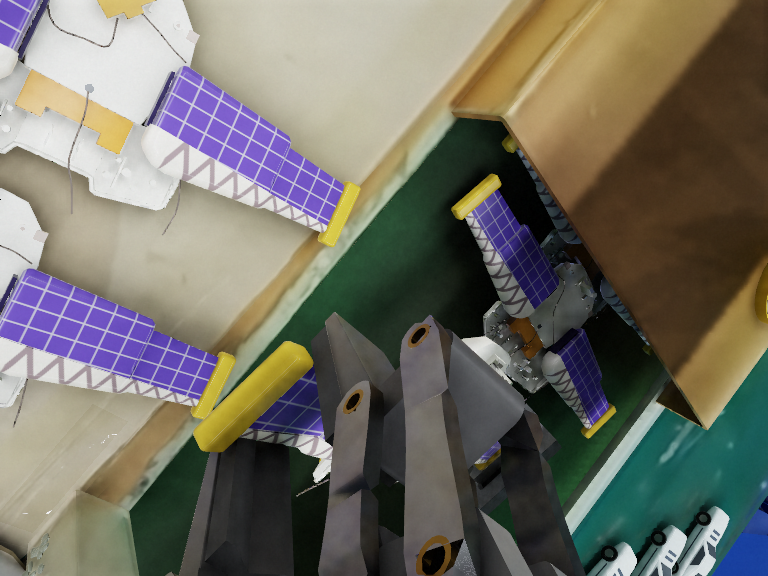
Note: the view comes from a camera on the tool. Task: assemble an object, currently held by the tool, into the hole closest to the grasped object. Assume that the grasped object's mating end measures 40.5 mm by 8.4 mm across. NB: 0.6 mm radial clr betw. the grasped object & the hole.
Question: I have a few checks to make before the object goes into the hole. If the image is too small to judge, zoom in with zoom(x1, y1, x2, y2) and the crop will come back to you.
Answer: zoom(430, 380, 570, 520)
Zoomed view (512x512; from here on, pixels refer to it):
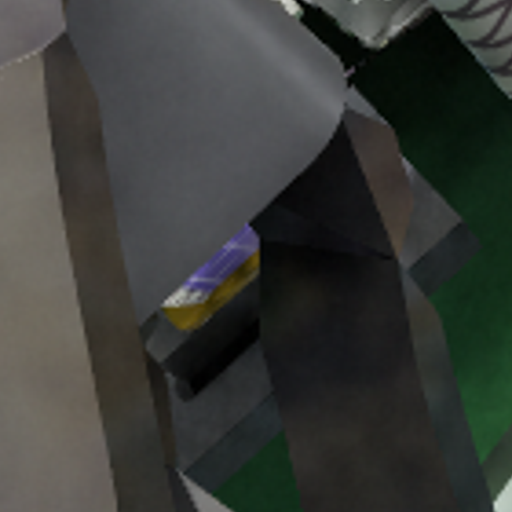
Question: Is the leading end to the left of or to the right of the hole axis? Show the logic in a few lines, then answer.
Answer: Leading end at [252, 253], hole at [244, 319]
Gap along the axis ≈ 15.7 mm
Pushed straight in, it lands at [269, 266]
Its miss has a component of 30.2 px to the right
Scale that way ≈ 4.78 px/mm
Offset = 30.2 / 4.78 = 6.3 mm
=> Right
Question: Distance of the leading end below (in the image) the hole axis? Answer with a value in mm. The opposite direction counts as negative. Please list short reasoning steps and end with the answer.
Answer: Leading end at [252, 253], hole at [244, 319]
Gap along the axis ≈ 15.7 mm
Pushed straight in, it lands at [269, 266]
Its miss has a component of 51.4 px toward the top of the picture
Scale that way ≈ 4.99 px/mm
Offset = 51.4 / 4.99 = 10.3 mm
=> -10.3
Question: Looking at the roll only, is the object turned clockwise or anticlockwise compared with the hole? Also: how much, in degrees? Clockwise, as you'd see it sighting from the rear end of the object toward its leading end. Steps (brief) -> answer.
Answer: Across its leading end, its midline runs from [179, 317] to [327, 187]
Matched to the hole, that would run from [181, 320] to [324, 184]
So it's rolled about 2° clockwise
=> 2° clockwise
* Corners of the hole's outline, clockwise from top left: [154, 368], [302, 233], [334, 270], [184, 406]
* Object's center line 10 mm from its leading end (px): [240, 250]
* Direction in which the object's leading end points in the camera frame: [0.42, 0.30, 0.85]
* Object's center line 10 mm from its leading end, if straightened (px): [241, 244]
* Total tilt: 7°
